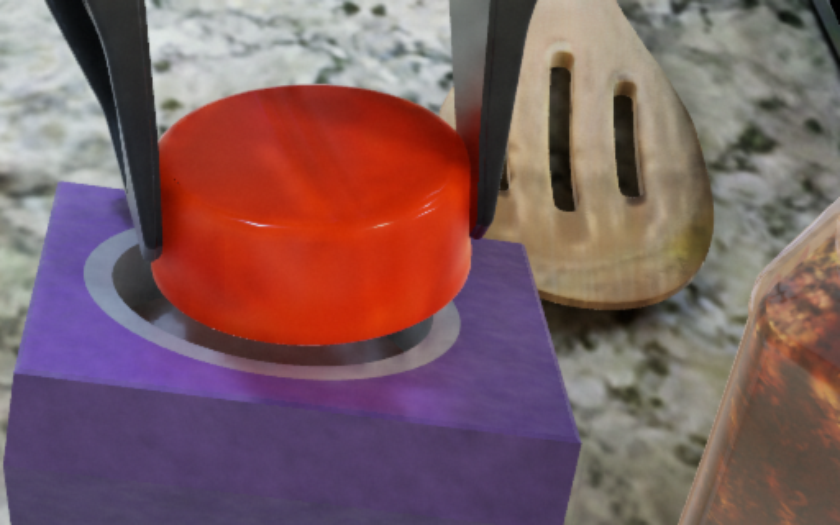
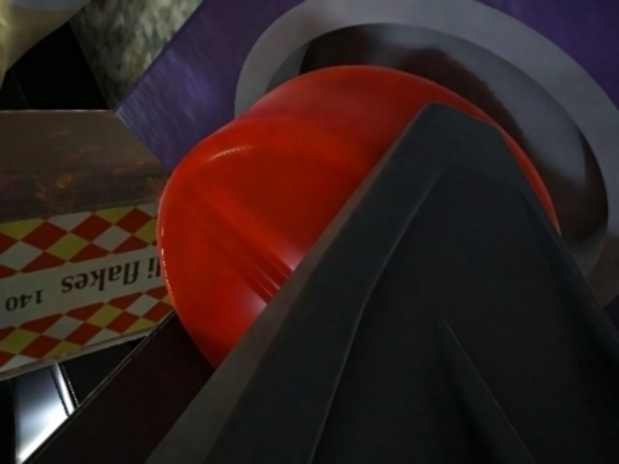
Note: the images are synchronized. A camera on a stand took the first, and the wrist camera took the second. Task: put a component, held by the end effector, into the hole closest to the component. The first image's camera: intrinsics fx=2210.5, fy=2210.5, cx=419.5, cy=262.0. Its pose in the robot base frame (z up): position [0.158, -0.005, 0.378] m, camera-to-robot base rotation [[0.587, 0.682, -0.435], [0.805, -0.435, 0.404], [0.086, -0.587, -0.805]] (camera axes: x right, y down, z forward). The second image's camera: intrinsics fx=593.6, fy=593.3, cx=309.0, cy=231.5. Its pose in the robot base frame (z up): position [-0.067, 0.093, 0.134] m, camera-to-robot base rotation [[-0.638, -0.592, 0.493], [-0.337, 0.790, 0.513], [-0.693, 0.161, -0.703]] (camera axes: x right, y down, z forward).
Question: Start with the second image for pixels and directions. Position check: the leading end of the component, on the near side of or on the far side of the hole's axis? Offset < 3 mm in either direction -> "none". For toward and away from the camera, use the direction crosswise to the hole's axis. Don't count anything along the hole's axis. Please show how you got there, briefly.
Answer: The second image: leading end at [374, 238], hole at [410, 195]
The first image: leading end at [312, 259], hole at [274, 293]
Let g be the gap along the axis, d the offset away from the second image's camera, and s the offset to the right in the second image
s ≈ -1.1 mm
In the second image it looks 8.9 mm out along the axis: 0.72 g + 0.69 d + 0.01 s = 8.9
In the first image it looks 5.7 mm across the axis (right is positive): 0.86 d - 0.5 s = 5.7
Solving: g = 6.6 mm, d = 6.0 mm
Final answer: far side
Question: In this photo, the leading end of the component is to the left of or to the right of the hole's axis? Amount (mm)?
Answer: left, 1.1 mm
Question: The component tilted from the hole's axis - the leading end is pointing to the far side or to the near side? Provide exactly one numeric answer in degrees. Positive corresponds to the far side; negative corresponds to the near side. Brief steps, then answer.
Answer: Leading end at [374, 238]
10 mm back along its center line: [349, 271]
If it were straight, that would be at [347, 281]
The difference has a component of 7.7 px to the near side
At about 3.68 px/mm, that's 7.7 / 3.68 = 2.1 mm
Its back end leans asin(2.1 / 10) = 12° that way, so its leading end points to the far side
Final answer: +12
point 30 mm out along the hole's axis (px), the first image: [299, 136]
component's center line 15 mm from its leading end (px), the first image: [310, 186]
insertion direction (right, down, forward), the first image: [-0.17, 0.91, 0.38]
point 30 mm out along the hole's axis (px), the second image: [321, 335]
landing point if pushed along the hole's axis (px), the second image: [391, 212]
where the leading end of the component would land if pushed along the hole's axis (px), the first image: [306, 293]
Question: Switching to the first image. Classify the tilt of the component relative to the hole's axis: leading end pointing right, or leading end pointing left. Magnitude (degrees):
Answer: right, 9 degrees
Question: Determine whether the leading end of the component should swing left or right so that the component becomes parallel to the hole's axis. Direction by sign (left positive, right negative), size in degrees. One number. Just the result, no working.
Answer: +9
